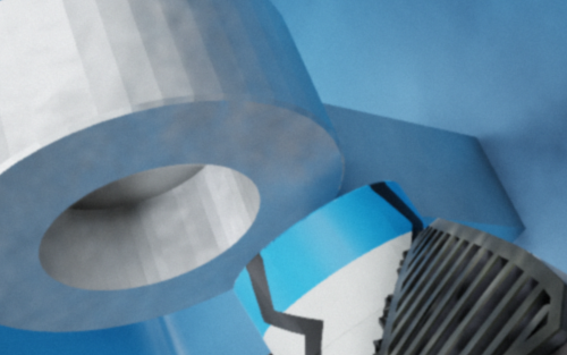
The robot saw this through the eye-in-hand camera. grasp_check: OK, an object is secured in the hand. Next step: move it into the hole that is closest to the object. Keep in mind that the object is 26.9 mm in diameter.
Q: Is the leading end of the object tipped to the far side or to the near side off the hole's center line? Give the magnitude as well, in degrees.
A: 11 deg to the near side
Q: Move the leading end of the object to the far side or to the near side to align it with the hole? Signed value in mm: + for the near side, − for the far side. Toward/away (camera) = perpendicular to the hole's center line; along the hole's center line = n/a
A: -2.5
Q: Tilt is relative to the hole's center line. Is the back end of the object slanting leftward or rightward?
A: It slants rightward.
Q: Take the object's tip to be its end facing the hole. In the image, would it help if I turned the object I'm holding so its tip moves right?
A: Yes
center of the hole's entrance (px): [152, 231]
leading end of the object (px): [316, 238]
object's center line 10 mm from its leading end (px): [356, 298]
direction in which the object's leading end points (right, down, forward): [-0.53, -0.80, 0.27]
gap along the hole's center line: 11.3 mm
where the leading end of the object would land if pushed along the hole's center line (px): [289, 172]
